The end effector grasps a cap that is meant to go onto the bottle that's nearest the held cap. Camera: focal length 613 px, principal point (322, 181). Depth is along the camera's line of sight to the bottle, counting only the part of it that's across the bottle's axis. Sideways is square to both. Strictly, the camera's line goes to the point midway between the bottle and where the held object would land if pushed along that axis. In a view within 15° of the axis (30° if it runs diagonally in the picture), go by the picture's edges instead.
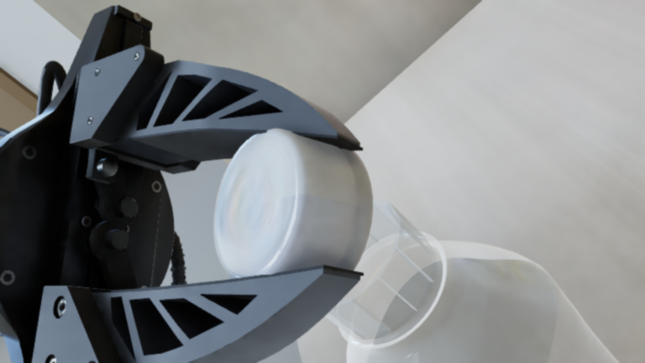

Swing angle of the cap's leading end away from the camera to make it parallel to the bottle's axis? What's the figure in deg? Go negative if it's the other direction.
-12
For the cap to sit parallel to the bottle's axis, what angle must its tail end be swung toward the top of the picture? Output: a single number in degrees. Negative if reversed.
22
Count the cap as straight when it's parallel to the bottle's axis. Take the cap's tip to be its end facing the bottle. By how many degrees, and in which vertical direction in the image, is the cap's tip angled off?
22° up
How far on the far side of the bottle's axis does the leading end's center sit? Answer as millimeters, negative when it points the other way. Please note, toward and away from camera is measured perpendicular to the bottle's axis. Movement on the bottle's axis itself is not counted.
-1.4
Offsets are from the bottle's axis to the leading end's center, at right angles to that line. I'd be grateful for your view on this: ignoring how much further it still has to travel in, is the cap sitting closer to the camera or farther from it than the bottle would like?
closer
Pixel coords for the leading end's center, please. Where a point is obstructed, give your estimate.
(318, 218)
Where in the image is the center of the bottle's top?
(347, 251)
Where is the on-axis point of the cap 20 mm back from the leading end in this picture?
(255, 205)
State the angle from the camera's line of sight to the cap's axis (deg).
51°
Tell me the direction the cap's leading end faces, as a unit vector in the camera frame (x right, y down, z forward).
[0.76, 0.20, 0.62]
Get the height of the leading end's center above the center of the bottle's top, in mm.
14.5 mm
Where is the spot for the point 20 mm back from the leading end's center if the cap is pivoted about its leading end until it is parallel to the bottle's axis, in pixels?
(266, 172)
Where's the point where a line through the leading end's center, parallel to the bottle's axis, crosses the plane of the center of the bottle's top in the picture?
(353, 249)
